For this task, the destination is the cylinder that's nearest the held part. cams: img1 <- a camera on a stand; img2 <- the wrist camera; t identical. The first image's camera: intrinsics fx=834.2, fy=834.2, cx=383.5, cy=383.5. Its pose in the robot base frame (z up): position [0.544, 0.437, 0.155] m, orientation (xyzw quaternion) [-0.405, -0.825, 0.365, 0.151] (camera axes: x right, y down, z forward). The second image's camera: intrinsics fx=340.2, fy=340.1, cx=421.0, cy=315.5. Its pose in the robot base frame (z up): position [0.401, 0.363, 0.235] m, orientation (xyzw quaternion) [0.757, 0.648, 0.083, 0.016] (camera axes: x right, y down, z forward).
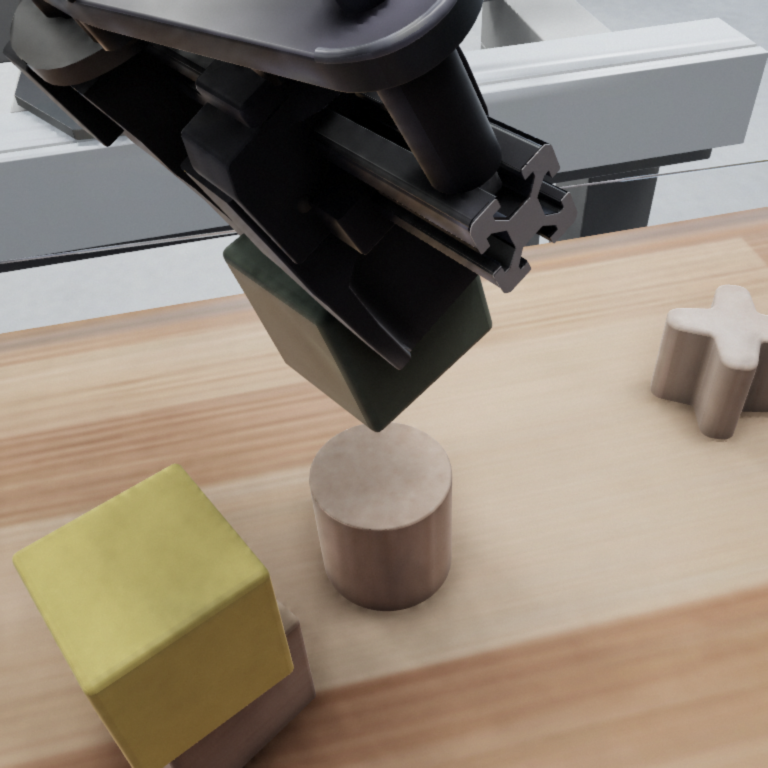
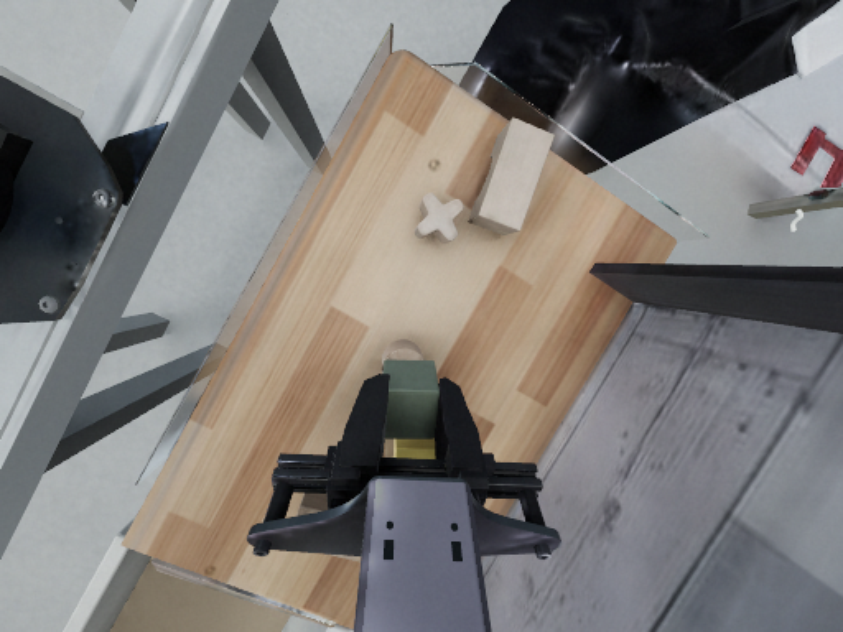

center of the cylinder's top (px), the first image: (380, 472)
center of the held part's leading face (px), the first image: (386, 344)
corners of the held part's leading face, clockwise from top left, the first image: (282, 362), (395, 264), (497, 325), (376, 438)
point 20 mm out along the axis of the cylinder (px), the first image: (374, 400)
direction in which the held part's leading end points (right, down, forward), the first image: [0.28, 0.59, 0.76]
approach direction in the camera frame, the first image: [0.05, 0.72, 0.69]
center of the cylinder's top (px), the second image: (404, 370)
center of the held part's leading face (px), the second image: (408, 382)
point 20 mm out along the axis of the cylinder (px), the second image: (406, 380)
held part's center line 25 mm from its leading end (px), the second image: (409, 413)
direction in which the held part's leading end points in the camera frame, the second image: [-0.05, -0.40, 0.92]
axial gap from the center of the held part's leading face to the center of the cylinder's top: 32 mm
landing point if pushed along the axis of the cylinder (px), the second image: (405, 365)
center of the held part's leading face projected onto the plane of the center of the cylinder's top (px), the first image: (393, 464)

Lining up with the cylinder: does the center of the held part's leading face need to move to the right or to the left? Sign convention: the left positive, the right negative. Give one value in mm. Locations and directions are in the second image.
1

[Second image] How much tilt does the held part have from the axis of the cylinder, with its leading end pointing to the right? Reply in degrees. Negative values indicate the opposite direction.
6

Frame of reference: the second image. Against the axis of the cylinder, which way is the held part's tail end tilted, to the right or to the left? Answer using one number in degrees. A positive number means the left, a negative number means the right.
6

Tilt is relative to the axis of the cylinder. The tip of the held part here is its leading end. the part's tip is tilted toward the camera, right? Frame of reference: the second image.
yes

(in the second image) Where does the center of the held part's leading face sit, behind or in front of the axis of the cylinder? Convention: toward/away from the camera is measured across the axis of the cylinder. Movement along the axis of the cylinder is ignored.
in front

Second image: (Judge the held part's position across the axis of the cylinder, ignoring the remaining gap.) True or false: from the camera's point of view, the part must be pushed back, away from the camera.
True

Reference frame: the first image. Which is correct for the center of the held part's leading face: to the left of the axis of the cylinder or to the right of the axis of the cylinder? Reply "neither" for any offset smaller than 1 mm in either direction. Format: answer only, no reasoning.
right
